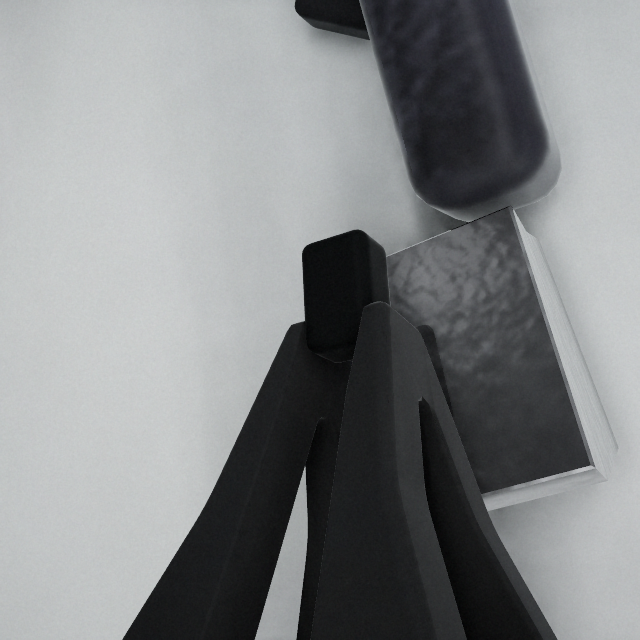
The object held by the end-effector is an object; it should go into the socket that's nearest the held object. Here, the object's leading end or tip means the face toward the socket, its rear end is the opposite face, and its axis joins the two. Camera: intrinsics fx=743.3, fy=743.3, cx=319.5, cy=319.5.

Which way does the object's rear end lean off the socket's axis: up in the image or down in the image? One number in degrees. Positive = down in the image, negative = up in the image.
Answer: 4

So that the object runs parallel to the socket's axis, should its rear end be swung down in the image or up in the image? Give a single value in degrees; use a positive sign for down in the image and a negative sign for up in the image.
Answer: -4

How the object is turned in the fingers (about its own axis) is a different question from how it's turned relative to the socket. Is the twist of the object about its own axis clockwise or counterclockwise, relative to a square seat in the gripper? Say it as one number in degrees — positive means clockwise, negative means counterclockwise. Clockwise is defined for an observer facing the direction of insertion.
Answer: 0

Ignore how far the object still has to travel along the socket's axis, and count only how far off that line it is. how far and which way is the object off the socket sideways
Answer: 4 mm right

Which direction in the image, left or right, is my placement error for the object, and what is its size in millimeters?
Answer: Right, 4 mm

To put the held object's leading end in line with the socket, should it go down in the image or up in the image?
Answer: down

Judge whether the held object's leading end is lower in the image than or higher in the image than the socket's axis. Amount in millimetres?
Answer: 4 mm higher

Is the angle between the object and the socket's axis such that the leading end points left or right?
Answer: right

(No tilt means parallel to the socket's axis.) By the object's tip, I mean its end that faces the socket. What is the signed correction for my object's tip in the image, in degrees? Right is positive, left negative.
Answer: -2°

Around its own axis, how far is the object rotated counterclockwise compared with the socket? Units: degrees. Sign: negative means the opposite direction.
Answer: -8

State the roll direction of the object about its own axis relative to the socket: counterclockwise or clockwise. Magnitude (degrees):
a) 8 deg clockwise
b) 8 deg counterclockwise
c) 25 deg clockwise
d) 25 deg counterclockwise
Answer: a
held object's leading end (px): (361,306)
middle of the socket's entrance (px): (408,381)
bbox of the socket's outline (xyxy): [366, 321, 455, 443]
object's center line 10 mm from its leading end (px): (331,287)
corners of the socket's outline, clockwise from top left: (366,345), (431,321), (455,422), (384,443)
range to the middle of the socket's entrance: 15.0 cm
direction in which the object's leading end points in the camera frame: [0.51, 0.28, 0.82]

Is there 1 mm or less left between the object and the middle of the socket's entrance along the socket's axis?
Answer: no
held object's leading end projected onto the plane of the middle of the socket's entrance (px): (426,360)
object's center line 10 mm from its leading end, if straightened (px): (333,282)
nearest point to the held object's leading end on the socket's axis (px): (340,331)
